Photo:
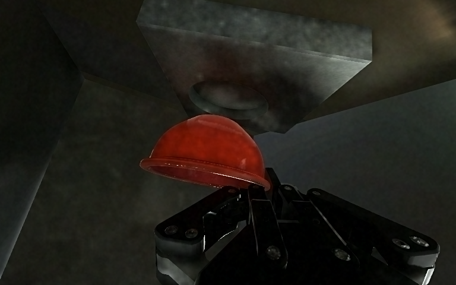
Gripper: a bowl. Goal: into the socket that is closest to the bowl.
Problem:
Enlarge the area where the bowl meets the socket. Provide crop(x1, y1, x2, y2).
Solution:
crop(140, 30, 300, 190)
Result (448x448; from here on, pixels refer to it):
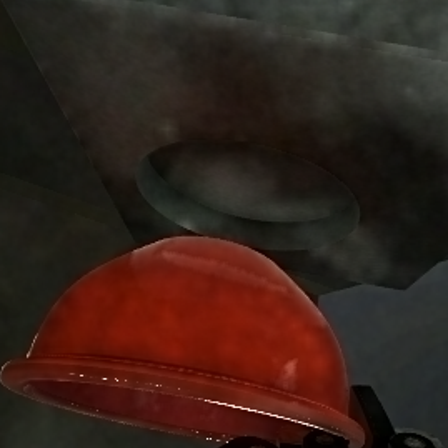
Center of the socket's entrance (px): [246, 206]
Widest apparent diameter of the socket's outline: 228 px
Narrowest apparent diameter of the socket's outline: 103 px
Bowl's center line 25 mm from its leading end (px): [202, 337]
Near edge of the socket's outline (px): [261, 145]
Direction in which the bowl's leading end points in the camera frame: [0.16, -0.93, 0.33]
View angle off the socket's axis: 65°
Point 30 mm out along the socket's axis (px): [231, 285]
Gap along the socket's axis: 25 mm
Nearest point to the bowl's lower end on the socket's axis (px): [233, 272]
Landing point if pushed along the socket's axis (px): [229, 203]

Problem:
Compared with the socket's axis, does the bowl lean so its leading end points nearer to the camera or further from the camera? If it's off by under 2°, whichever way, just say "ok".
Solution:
Further
